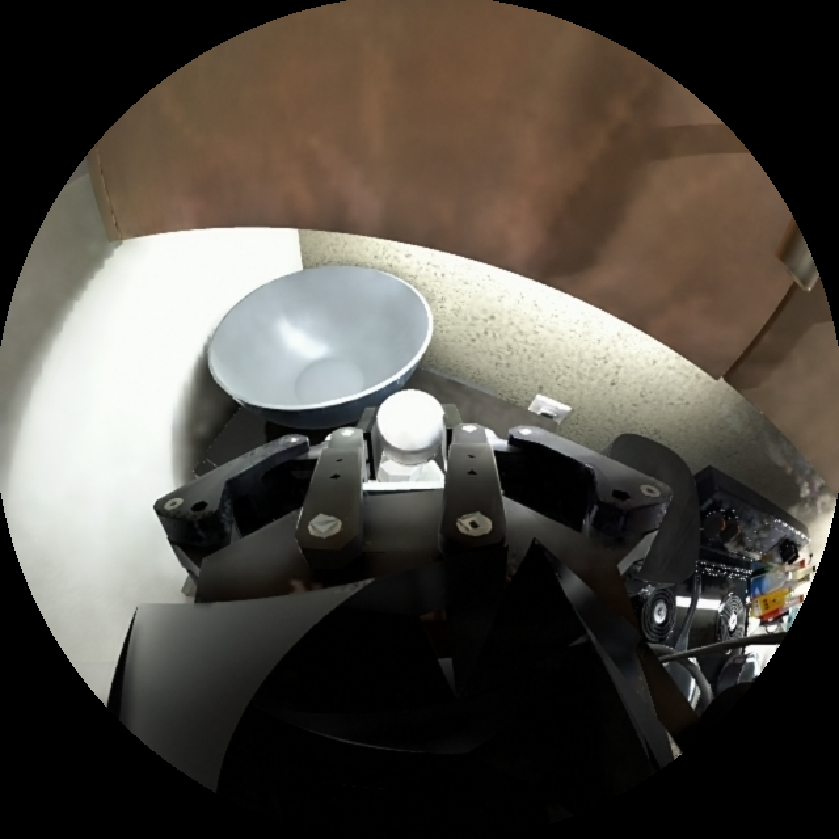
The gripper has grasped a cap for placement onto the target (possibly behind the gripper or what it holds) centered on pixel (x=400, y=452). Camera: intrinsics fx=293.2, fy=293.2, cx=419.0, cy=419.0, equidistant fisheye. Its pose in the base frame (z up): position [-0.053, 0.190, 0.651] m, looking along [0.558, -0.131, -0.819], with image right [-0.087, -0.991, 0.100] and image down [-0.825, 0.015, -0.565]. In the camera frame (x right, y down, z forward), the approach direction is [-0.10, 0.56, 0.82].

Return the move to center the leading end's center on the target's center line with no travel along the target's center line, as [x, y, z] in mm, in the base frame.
[-4.6, 5.7, 0.0]
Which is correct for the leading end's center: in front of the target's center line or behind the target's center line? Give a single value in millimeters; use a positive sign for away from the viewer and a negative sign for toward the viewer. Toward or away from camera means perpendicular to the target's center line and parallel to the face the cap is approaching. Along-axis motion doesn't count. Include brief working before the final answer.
Leading end at [411, 436], target at [400, 452]
Gap along the axis ≈ 8.4 mm
Pushed straight on, it lands at [410, 444]
Its miss has a component of 9.3 px away from the viewer
Scale that way ≈ 1.7 px/mm
Offset = 9.3 / 1.7 = 5.5 mm
Answer: 5.5
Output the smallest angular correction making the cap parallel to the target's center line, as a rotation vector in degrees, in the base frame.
[7, 13, 0]
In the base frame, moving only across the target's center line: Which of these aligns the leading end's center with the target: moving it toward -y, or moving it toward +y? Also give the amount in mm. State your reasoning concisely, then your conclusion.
Move to the right ≈ -4.8 mm, along [-0.17, -0.99, 0.00]
Move away from the viewer ≈ -5.5 mm, along [0.99, -0.17, 0.00]
y: -4.8 × -0.99 + -5.5 × -0.17 = 5.7 mm
Answer: 5.7 mm +y
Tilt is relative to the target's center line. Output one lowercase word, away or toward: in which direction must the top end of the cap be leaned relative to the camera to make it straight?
away
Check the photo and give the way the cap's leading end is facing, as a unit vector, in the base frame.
[0.22, -0.12, -0.97]
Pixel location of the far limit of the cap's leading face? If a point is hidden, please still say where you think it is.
[414, 407]
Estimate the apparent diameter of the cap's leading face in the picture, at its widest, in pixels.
64
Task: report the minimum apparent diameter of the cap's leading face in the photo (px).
59
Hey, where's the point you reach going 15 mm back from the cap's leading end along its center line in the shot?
[410, 426]
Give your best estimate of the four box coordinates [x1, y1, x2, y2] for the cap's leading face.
[380, 407, 443, 467]
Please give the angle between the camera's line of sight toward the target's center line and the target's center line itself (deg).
28
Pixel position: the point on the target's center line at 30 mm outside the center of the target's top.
[403, 419]
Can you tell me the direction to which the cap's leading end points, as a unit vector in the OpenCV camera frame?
[0.01, 0.36, 0.93]
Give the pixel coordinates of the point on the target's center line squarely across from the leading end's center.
[400, 444]
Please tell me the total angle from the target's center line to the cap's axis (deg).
15
